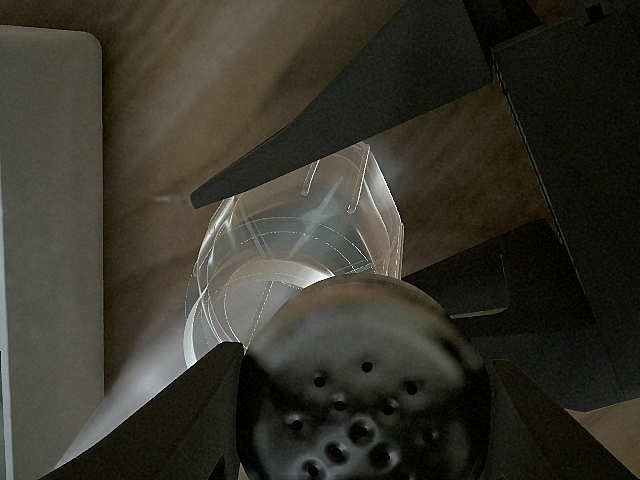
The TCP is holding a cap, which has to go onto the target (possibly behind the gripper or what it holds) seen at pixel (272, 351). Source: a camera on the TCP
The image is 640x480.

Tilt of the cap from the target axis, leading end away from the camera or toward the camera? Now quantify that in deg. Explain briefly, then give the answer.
Leading end at (361, 381)
20 mm back along its center line: (361, 427)
If it were straight, that would be at (357, 456)
The difference has a component of 28.1 px toward the camera
At about 7.07 px/mm, that's 28.1 / 7.07 = 4.0 mm
Its rear end leans asin(4.0 / 20) = 12° that way, so its leading end points away from the camera
=> away, 12°
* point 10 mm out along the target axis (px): (263, 379)
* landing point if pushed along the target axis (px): (362, 354)
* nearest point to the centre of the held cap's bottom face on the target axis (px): (263, 378)
